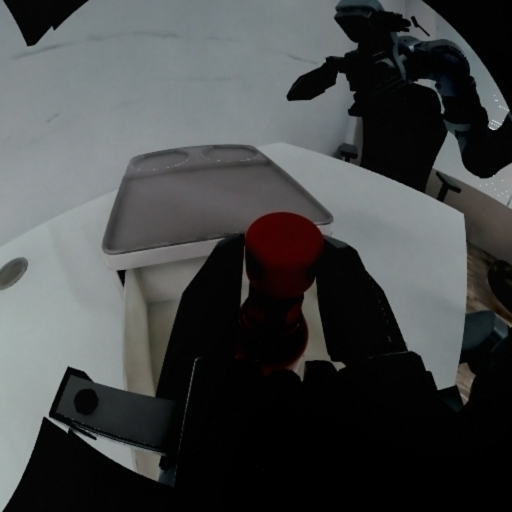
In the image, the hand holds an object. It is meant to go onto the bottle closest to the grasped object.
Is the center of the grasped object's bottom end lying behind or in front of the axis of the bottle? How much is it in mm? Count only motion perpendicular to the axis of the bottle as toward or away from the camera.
behind, 6.1 mm
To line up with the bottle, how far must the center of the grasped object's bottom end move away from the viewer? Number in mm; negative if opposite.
-6.1
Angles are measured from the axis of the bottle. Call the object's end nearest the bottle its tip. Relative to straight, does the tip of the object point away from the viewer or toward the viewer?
away
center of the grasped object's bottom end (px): (281, 268)
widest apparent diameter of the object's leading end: 70 px
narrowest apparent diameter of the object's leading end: 56 px
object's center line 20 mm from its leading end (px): (285, 235)
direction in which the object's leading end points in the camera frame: [-0.01, 0.65, 0.76]
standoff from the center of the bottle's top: 5.7 mm
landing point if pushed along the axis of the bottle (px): (279, 277)
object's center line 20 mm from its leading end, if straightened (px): (287, 229)
